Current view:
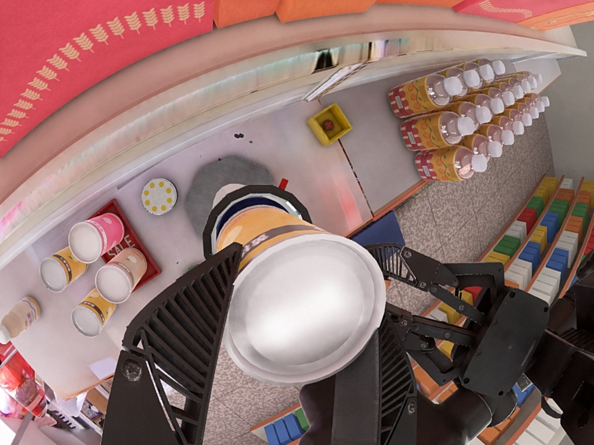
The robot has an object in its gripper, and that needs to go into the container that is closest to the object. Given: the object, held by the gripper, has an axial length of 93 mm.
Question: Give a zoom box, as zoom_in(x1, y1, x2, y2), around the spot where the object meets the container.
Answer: zoom_in(100, 140, 340, 380)
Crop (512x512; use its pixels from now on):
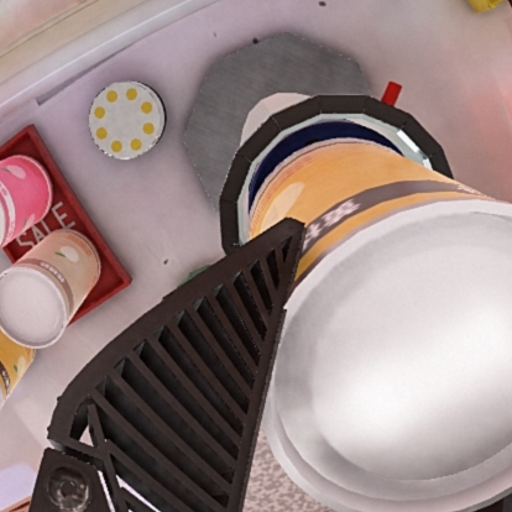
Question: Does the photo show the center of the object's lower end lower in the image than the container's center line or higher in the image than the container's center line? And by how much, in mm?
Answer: 4.7 mm lower
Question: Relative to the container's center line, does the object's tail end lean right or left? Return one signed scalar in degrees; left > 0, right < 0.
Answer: -1
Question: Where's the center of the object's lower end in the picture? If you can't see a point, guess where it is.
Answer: (345, 235)
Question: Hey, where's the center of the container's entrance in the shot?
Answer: (343, 218)
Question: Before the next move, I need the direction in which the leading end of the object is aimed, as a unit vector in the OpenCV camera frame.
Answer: [-0.31, -0.16, 0.94]
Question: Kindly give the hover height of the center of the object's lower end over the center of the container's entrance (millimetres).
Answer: 3.5
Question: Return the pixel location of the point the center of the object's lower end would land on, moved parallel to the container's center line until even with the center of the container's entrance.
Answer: (343, 232)
